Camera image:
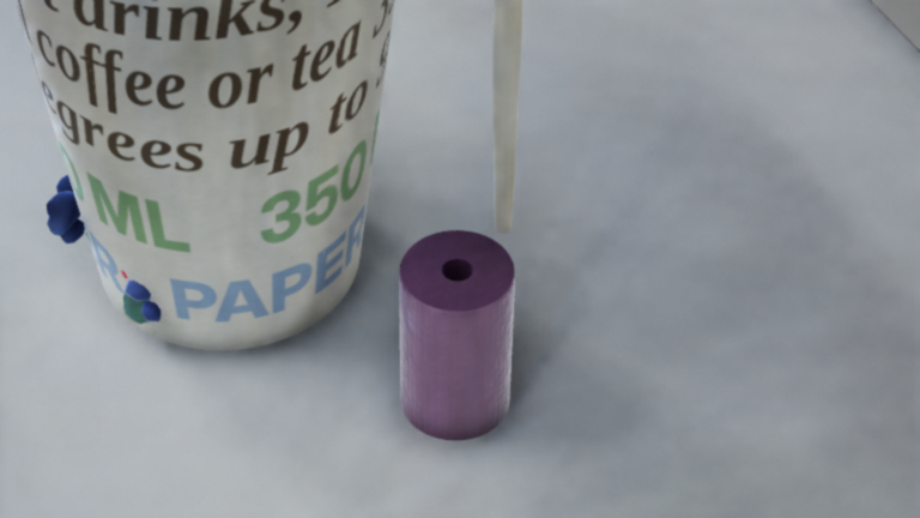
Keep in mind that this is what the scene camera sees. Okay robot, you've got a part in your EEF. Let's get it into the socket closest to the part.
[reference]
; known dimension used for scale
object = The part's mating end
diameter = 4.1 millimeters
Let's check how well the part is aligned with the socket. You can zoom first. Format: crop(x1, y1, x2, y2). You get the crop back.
crop(430, 120, 620, 310)
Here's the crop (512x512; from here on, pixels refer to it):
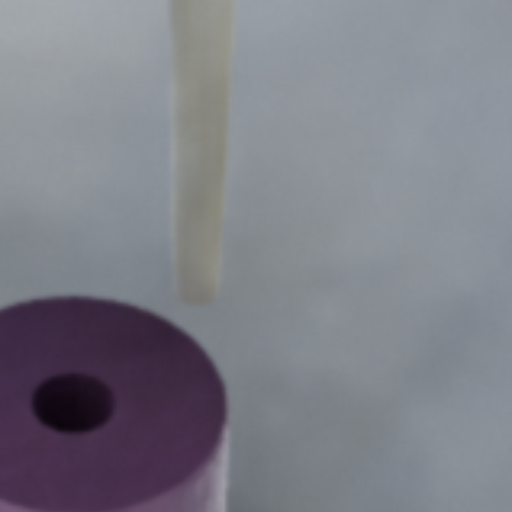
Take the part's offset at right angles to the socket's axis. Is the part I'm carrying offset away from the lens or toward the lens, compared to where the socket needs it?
It's offset away from the lens.
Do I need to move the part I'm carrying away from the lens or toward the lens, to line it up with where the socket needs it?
I need to move it toward the lens.
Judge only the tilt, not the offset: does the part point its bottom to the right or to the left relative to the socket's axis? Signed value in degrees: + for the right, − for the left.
+1
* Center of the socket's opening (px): (73, 403)
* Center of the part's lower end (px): (196, 293)
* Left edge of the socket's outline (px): (31, 402)
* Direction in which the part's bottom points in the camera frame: [0.00, 0.69, 0.72]
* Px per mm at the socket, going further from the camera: 9.8
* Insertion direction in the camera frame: [-0.01, 0.71, 0.71]
